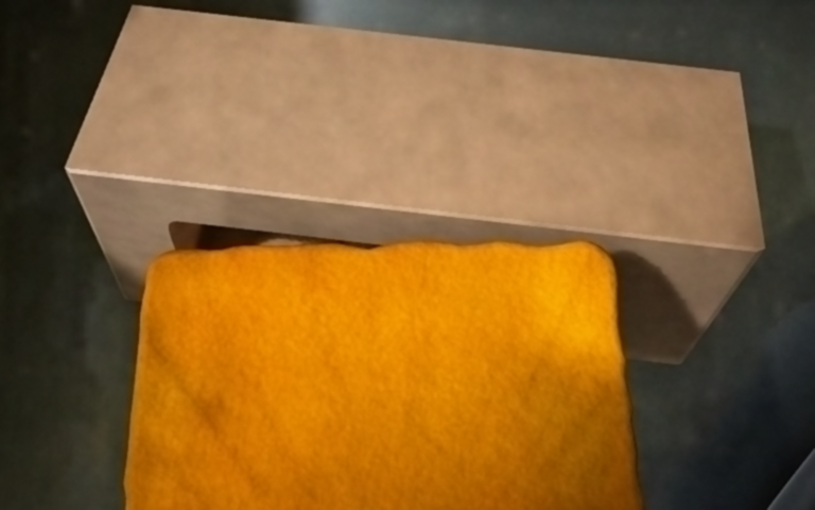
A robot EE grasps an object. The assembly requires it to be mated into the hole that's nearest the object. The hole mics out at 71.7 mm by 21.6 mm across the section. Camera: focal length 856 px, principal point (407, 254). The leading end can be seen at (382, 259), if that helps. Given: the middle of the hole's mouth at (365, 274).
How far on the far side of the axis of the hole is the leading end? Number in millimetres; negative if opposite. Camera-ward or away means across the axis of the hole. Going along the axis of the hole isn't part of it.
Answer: -22.7
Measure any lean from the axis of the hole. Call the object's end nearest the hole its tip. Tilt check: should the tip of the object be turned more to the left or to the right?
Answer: right
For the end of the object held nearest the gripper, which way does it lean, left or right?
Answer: right
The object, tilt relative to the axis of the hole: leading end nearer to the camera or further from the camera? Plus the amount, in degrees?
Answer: 11 deg nearer
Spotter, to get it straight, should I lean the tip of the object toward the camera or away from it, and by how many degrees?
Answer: Away from the camera, 11°
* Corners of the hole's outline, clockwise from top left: (165, 219), (567, 266), (545, 324), (185, 282)
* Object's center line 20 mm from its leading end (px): (384, 384)
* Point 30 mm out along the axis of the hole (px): (341, 426)
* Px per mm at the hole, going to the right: 5.4
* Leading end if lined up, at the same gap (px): (357, 324)
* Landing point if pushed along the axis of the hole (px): (390, 206)
